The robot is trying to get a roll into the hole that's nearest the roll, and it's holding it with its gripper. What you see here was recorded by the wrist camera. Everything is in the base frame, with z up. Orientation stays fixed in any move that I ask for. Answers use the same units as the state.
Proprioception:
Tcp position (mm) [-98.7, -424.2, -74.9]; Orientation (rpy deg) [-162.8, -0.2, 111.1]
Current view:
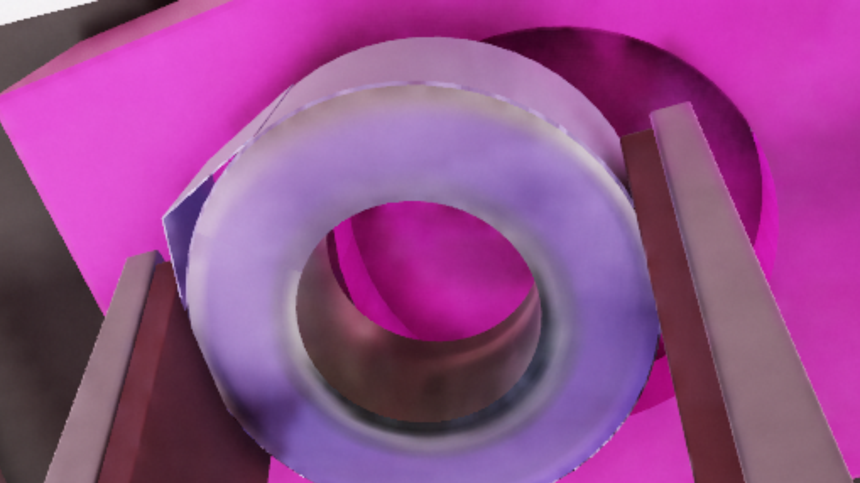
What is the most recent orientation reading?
[-162.8, -0.2, 111.1]

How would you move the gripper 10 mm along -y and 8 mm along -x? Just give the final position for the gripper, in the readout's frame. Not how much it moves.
[-106.7, -434.2, -74.9]
